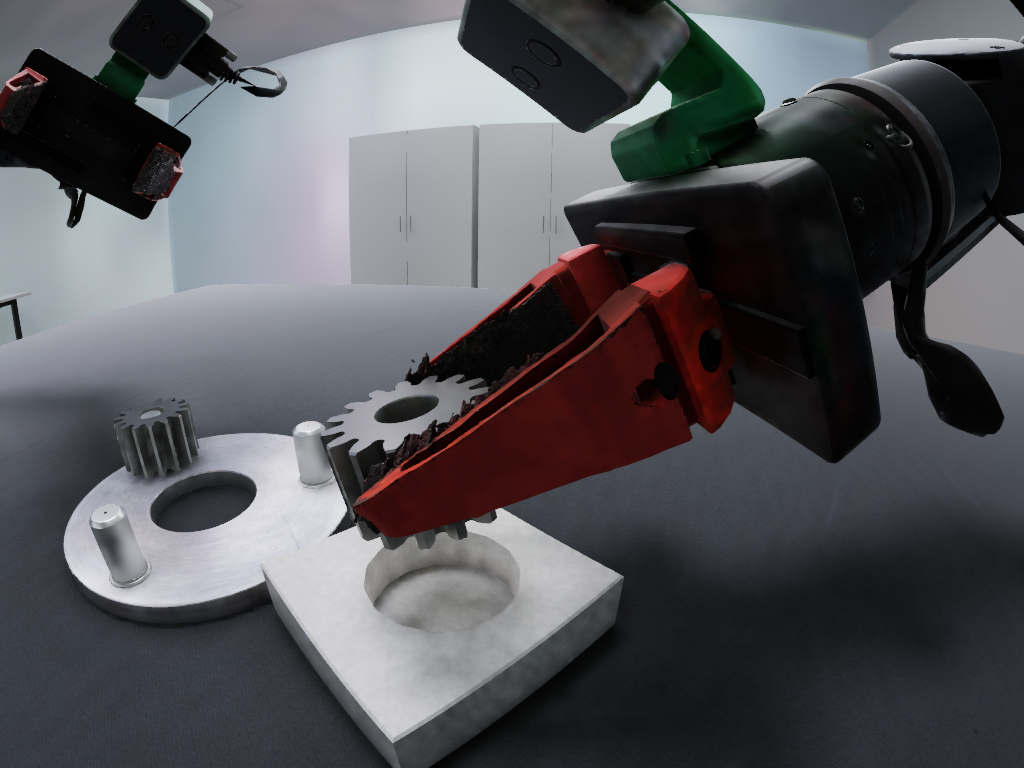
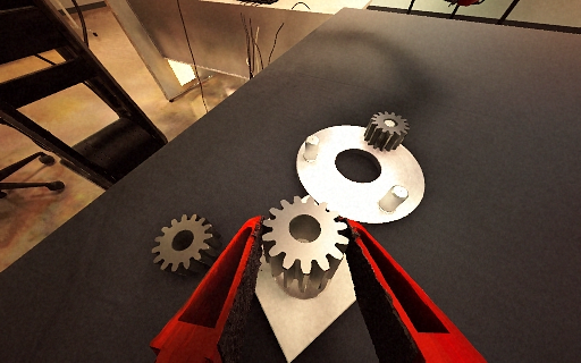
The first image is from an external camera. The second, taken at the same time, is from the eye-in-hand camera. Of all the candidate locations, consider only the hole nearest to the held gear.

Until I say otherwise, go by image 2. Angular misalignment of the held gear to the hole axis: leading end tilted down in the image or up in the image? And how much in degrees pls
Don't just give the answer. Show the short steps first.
Leading end at (301, 251)
20 mm back along its center line: (304, 233)
If it were straight, that would be at (303, 241)
The difference has a component of 8.0 px up in the image
At about 2.0 px/mm, that's 8.0 / 2.0 = 4.0 mm
Its top leans asin(4.0 / 20) = 12° that way, so its leading end points down in the image
Answer: Down, 12 deg
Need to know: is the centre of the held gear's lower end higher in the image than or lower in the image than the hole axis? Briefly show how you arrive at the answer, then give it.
Leading end at (301, 251), hole at (302, 261)
Gap along the axis ≈ 27.9 mm
Pushed straight in, it lands at (299, 260)
Its miss has a component of 1.3 px up in the image
Scale that way ≈ 1.51 px/mm
Offset = 1.3 / 1.51 = 0.9 mm
Answer: Higher
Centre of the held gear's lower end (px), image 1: (433, 498)
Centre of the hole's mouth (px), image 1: (441, 574)
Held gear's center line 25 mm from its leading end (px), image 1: (406, 409)
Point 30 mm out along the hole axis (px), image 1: (435, 486)
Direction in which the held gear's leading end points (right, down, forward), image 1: [0.18, 0.92, 0.34]
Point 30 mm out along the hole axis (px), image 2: (306, 251)
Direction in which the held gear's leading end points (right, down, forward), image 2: [-0.02, 0.73, 0.69]
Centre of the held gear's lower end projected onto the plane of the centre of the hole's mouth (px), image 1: (439, 580)
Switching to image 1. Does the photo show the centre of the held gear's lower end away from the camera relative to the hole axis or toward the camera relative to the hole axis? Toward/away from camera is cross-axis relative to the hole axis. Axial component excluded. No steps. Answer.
Toward
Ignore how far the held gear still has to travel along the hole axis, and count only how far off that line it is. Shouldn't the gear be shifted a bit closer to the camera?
No
